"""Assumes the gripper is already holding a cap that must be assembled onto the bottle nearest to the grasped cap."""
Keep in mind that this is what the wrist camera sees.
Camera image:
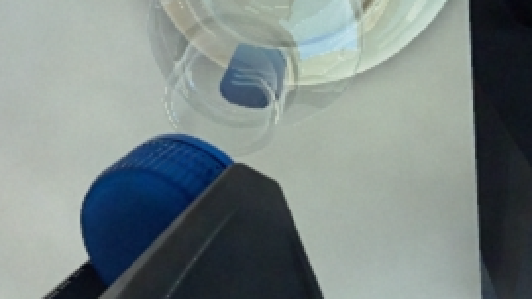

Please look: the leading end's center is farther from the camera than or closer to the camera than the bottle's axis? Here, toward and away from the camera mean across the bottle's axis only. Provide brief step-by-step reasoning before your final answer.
Leading end at [188, 204], bottle at [219, 110]
Gap along the axis ≈ 14.4 mm
Pushed straight on, it lands at [206, 159]
Its miss has a component of 50.4 px farther from the camera
Scale that way ≈ 3.38 px/mm
Offset = 50.4 / 3.38 = 14.9 mm
Final answer: farther
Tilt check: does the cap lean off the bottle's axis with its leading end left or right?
right
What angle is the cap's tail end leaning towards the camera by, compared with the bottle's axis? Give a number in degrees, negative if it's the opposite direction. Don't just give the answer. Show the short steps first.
Leading end at [188, 204]
10 mm back along its center line: [163, 232]
If it were straight, that would be at [173, 244]
The difference has a component of 4.7 px closer to the camera
At about 3.33 px/mm, that's 4.7 / 3.33 = 1.4 mm
Its tail end leans asin(1.4 / 10) = 8° that way, so its leading end points farther from the camera
Final answer: 8
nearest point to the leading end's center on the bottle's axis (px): [201, 152]
